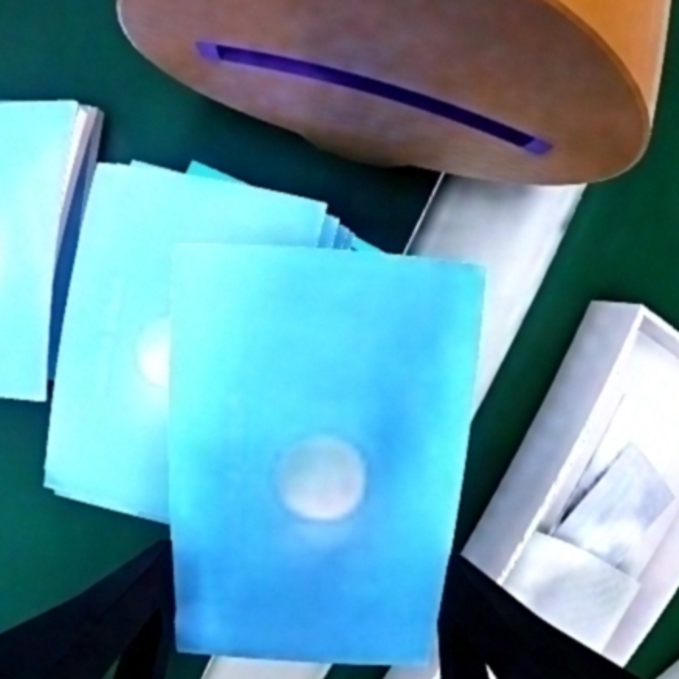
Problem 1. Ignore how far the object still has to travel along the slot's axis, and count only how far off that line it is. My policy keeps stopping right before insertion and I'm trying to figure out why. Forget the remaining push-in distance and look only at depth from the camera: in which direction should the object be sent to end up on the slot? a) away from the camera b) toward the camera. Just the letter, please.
a
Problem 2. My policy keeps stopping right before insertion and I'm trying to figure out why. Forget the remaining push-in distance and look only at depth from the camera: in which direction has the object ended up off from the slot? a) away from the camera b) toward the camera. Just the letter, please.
b
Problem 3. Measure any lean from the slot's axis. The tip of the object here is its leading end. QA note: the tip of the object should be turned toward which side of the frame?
Right
